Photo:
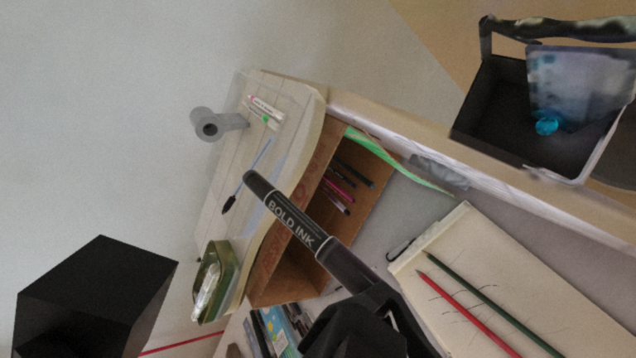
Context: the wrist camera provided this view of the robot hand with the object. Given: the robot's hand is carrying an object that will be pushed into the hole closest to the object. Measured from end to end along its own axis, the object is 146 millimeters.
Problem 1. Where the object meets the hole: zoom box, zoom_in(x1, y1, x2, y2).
zoom_in(170, 80, 350, 260)
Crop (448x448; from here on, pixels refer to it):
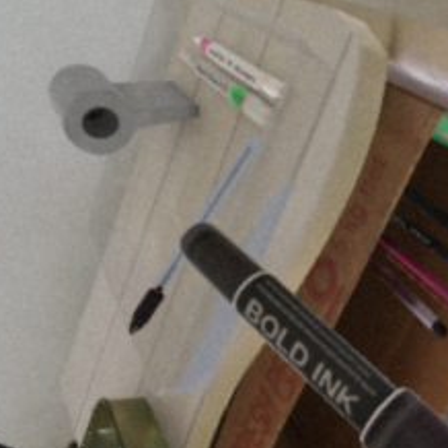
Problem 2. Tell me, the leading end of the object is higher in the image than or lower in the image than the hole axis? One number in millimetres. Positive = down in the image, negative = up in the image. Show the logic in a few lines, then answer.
Leading end at (194, 235), hole at (100, 123)
Gap along the axis ≈ 149.6 mm
Pushed straight in, it lands at (103, 107)
Its miss has a component of 15.2 px up in the image
Scale that way ≈ 1.87 px/mm
Offset = 15.2 / 1.87 = 8.1 mm
Answer: -8.1
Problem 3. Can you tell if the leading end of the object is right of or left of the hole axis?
Right
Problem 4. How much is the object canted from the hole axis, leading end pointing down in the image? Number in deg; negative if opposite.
-13
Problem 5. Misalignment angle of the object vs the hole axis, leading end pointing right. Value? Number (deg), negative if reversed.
-15
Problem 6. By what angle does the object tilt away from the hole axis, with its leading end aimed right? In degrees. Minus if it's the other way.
-15
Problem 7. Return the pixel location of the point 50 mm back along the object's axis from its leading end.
(289, 324)
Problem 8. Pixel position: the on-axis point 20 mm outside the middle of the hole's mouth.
(109, 135)
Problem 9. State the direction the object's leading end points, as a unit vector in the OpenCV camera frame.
[-0.72, -0.56, 0.42]
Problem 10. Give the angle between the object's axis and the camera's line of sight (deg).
52°
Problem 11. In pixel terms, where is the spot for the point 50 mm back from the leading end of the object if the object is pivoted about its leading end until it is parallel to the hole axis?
(250, 314)
